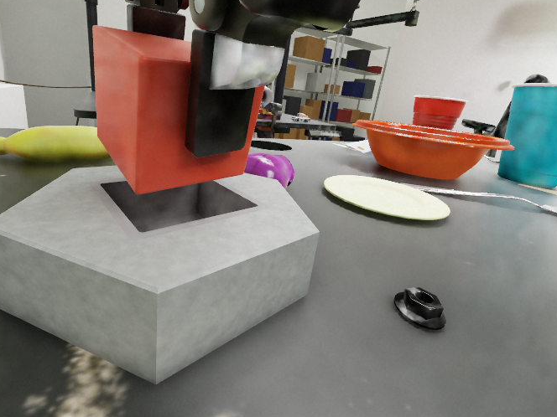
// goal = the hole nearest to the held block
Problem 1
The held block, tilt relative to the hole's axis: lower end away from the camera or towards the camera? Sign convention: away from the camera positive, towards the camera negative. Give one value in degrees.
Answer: 13.7
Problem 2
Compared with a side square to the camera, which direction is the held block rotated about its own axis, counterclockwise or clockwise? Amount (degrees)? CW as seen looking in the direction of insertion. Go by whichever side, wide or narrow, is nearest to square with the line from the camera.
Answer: counterclockwise, 27.2 deg
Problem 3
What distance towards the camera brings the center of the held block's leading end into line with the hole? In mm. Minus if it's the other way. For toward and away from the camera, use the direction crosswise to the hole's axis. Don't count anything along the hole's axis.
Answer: 10
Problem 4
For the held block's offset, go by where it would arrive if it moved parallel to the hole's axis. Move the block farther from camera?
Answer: No
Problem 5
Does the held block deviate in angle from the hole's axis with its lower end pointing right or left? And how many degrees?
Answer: left, 3.5 deg
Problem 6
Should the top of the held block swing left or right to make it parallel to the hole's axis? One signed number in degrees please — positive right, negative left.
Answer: -3.5
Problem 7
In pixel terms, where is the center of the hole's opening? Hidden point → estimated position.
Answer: (178,194)
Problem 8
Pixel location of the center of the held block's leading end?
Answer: (171,156)
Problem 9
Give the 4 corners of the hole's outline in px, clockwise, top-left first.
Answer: (99,183), (199,173), (259,205), (140,233)
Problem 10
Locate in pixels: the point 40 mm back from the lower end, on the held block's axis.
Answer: (180,60)
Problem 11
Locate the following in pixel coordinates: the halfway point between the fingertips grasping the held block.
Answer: (182,126)
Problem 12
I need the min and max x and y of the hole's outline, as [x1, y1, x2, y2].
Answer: [99, 173, 259, 233]
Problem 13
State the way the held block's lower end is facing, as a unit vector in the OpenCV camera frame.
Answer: [-0.23, 0.85, 0.47]
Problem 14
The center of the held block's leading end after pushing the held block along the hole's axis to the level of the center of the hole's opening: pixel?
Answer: (170,186)
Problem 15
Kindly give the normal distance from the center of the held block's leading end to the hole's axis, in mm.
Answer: 11 mm
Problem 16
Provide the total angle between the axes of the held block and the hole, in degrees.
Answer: 14.1 deg
